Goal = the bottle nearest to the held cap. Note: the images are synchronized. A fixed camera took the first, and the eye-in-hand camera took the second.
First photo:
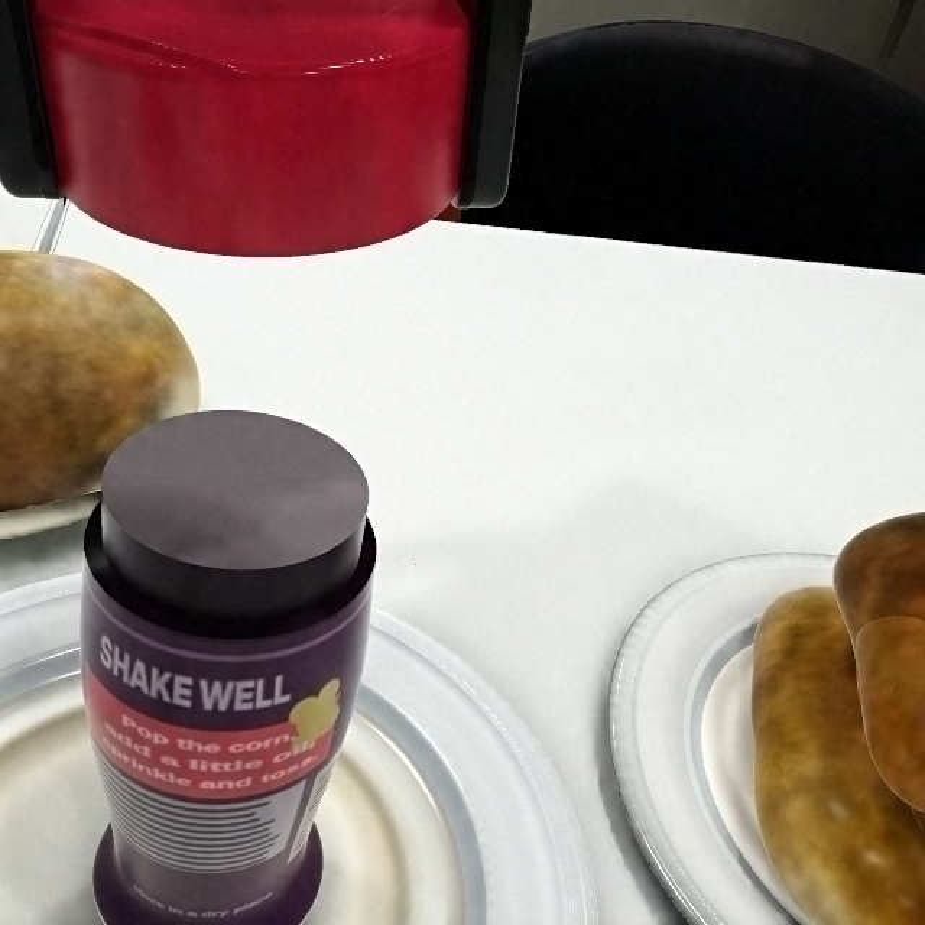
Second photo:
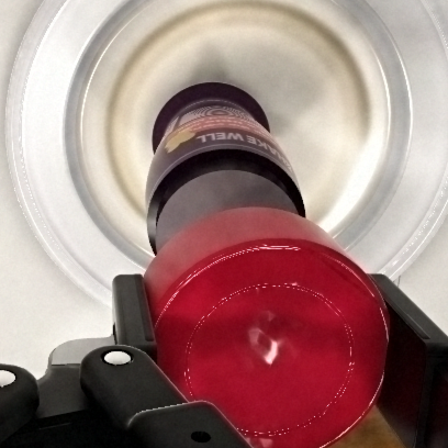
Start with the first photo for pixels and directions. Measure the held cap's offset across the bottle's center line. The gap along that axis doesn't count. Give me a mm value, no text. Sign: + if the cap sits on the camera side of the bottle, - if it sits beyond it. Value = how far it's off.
5.6

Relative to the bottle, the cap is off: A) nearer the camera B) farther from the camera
A

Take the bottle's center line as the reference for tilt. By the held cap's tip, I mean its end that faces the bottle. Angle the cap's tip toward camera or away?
toward

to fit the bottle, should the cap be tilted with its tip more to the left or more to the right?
left
